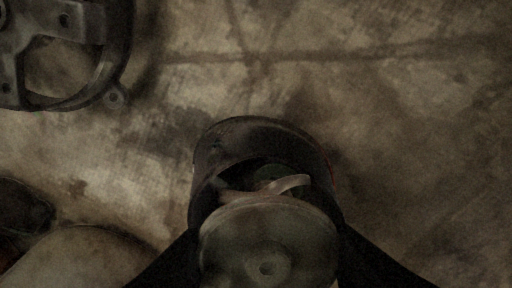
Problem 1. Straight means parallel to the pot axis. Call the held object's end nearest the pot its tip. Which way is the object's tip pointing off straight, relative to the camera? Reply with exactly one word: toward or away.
away
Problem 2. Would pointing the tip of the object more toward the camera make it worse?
No
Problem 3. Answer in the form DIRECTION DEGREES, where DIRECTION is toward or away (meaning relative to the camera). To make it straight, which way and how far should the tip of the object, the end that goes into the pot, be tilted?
toward 6
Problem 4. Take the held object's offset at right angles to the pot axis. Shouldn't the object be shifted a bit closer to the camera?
No
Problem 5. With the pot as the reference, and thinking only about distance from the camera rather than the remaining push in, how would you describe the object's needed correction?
Further from the camera
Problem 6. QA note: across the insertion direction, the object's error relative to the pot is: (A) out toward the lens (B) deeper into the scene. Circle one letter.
A
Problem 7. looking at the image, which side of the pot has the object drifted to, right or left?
right
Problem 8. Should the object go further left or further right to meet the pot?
left
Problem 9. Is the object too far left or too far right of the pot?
right
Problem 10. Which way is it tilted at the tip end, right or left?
left
